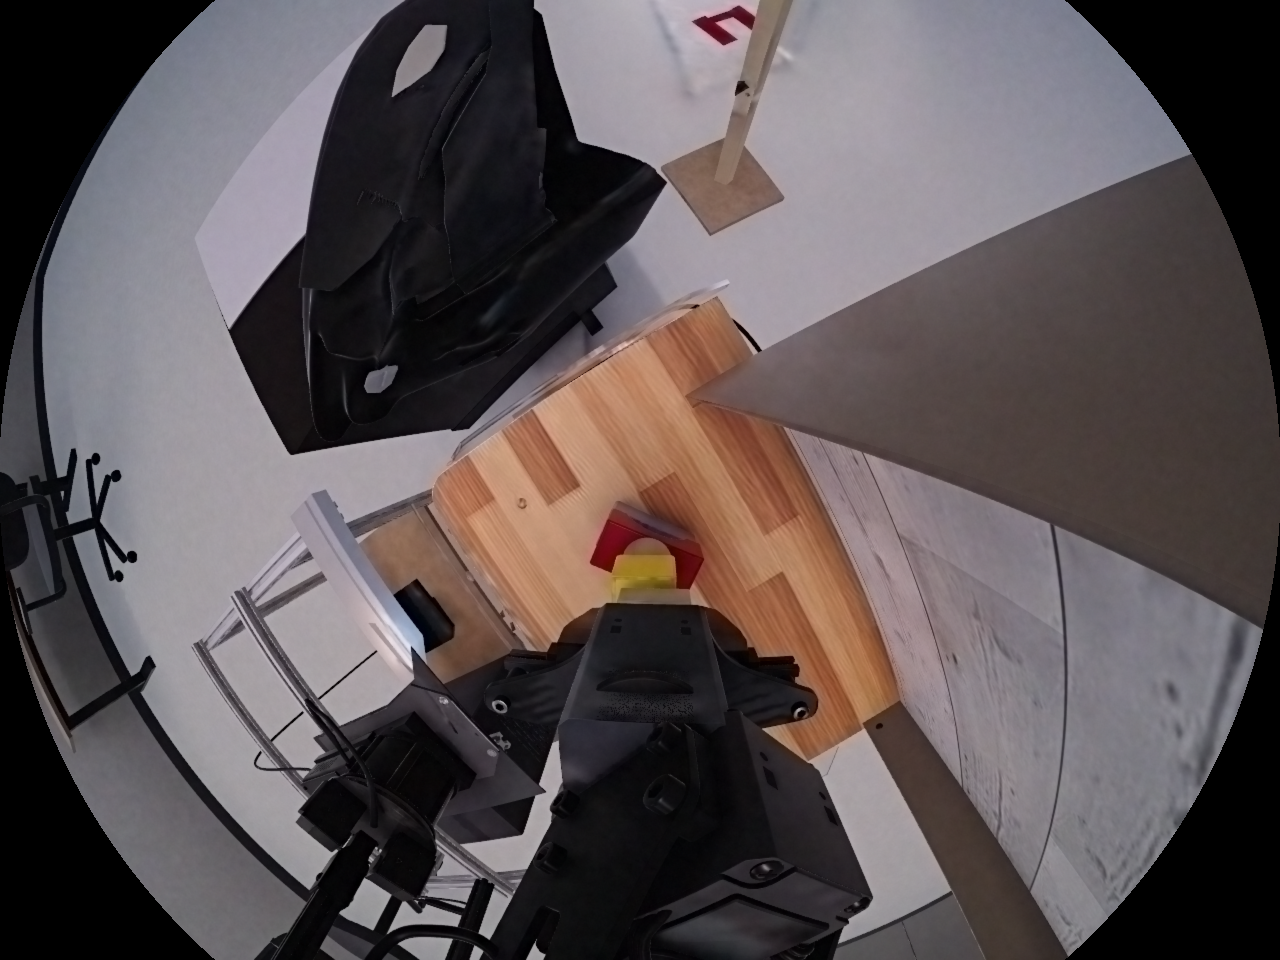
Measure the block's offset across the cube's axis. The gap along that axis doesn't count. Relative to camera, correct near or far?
Near

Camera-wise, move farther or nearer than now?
Nearer

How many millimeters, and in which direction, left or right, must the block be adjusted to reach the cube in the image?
5.2 mm, left

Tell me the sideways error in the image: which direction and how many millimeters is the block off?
Right, 5.2 mm
